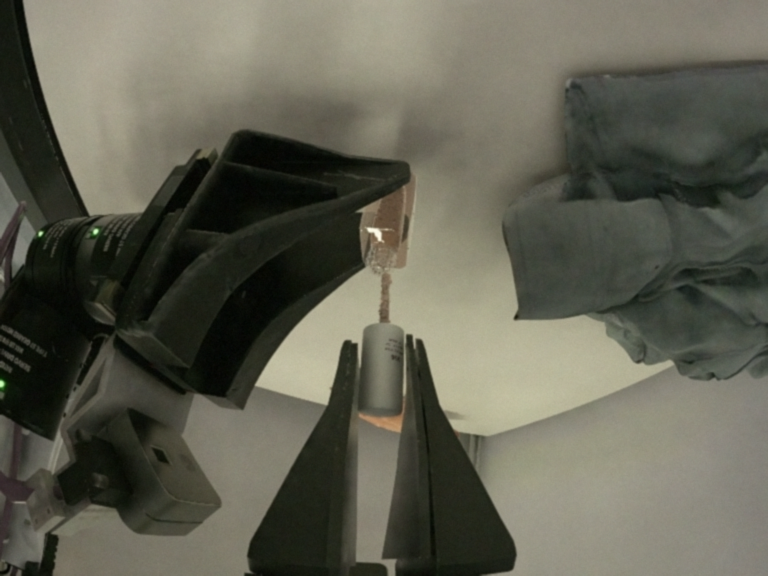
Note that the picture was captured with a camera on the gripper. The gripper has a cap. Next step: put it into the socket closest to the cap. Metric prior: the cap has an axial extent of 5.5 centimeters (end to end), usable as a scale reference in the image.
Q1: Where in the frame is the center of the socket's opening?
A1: (379, 269)
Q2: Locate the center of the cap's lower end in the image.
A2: (386, 273)
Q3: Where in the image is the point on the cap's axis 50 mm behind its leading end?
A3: (380, 400)
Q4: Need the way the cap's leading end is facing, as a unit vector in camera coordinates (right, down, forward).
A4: [0.04, -0.84, 0.55]
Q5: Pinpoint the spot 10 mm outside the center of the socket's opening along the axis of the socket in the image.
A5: (375, 290)
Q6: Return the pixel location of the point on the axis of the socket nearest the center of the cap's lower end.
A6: (378, 272)
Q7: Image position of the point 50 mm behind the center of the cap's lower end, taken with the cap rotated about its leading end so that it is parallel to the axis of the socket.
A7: (364, 398)
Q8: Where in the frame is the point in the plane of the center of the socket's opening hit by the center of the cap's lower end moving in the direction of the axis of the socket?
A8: (387, 271)
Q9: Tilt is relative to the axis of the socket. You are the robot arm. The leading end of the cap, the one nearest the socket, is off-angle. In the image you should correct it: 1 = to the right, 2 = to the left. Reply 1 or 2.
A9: 1
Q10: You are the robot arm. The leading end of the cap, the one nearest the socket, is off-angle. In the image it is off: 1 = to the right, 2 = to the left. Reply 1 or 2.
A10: 2
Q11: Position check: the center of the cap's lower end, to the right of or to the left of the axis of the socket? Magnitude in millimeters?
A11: right, 3.1 mm
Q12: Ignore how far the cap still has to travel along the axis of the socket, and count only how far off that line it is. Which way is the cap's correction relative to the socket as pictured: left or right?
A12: Left
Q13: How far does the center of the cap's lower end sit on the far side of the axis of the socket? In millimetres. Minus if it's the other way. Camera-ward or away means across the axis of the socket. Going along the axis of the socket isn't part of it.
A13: 0.0
